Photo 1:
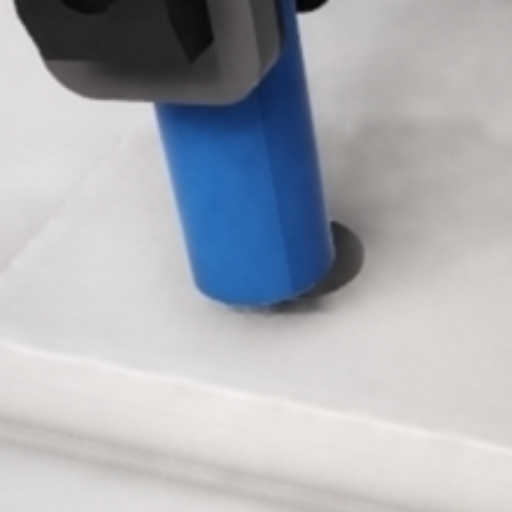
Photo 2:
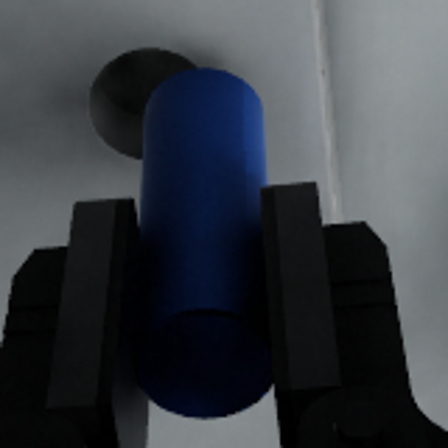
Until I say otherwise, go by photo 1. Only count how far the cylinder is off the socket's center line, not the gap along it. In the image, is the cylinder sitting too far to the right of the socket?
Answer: No
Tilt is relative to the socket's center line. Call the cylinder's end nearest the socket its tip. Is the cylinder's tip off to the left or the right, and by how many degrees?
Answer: The right, 7°
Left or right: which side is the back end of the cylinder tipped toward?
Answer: Left
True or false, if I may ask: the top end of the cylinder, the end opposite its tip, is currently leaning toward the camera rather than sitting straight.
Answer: False
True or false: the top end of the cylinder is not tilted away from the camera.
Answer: False
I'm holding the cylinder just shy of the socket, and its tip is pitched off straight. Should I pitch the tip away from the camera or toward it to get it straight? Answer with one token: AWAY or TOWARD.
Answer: AWAY
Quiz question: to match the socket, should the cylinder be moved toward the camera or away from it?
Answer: Away from it
